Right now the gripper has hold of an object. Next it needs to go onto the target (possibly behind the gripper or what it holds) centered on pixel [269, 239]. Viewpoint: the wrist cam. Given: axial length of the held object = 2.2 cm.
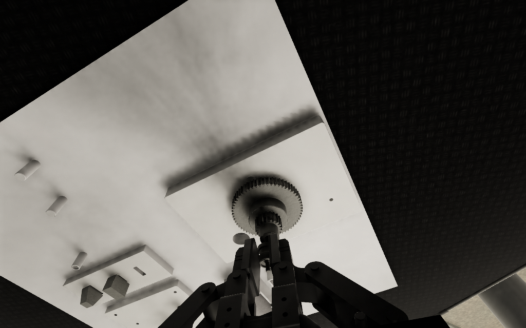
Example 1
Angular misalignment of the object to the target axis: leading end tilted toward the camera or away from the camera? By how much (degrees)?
1.7° toward
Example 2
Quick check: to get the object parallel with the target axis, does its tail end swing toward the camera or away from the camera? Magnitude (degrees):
1.7° toward
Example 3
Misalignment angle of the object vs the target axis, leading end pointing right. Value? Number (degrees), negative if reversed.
-0.4
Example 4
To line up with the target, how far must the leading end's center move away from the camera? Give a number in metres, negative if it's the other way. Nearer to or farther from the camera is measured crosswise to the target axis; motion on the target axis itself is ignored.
-0.006
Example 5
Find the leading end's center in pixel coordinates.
[266, 247]
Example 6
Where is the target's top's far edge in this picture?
[270, 246]
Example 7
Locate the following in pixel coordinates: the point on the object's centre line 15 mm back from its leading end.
[267, 263]
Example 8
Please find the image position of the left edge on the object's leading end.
[257, 248]
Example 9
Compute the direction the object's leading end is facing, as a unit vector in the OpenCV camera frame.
[-0.06, -0.57, 0.82]
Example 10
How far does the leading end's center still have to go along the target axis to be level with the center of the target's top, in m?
0.003 m
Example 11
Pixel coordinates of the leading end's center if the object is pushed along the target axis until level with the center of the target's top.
[265, 244]
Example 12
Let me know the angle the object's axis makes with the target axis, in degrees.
1.7
